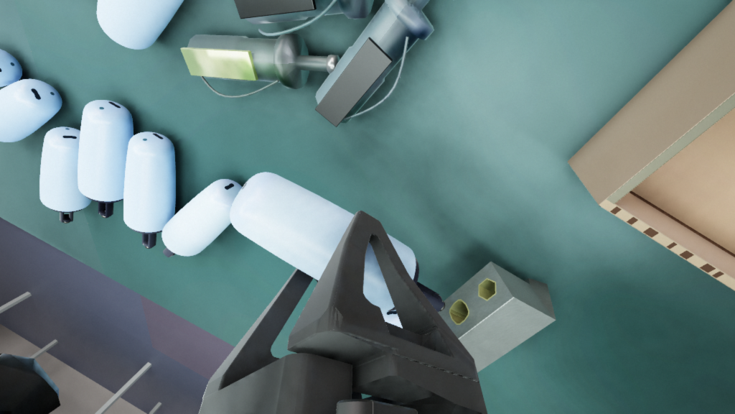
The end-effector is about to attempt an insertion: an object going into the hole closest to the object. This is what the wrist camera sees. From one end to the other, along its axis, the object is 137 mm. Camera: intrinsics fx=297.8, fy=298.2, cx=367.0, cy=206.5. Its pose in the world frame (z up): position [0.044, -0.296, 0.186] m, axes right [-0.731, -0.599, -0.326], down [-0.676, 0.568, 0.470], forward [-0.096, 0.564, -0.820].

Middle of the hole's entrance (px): (458, 311)
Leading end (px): (443, 307)
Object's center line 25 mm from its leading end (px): (415, 291)
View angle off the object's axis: 46.0 deg
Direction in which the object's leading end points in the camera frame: [0.77, 0.51, 0.39]
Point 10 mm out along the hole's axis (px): (448, 306)
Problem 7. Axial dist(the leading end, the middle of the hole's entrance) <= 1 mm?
No
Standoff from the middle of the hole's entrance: 11.7 mm
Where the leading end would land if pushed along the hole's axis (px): (455, 312)
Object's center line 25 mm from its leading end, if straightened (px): (413, 294)
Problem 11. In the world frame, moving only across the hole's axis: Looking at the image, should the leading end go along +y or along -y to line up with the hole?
-y
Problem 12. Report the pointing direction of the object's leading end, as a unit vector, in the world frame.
[-0.94, 0.05, -0.33]
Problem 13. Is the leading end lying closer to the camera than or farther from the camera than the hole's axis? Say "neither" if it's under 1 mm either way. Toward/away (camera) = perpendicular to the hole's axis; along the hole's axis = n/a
Farther
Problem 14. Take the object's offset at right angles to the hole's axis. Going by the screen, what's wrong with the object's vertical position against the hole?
It's low
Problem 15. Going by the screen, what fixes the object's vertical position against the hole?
Bring it higher
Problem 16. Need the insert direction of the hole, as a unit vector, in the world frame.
[-0.93, 0.00, -0.38]
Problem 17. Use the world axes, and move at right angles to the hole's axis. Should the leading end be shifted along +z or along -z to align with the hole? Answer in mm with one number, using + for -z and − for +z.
-0.2
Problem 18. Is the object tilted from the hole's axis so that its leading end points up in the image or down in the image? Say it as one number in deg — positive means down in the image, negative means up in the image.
3.9
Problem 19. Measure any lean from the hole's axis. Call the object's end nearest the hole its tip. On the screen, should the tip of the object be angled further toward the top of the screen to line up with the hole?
Yes
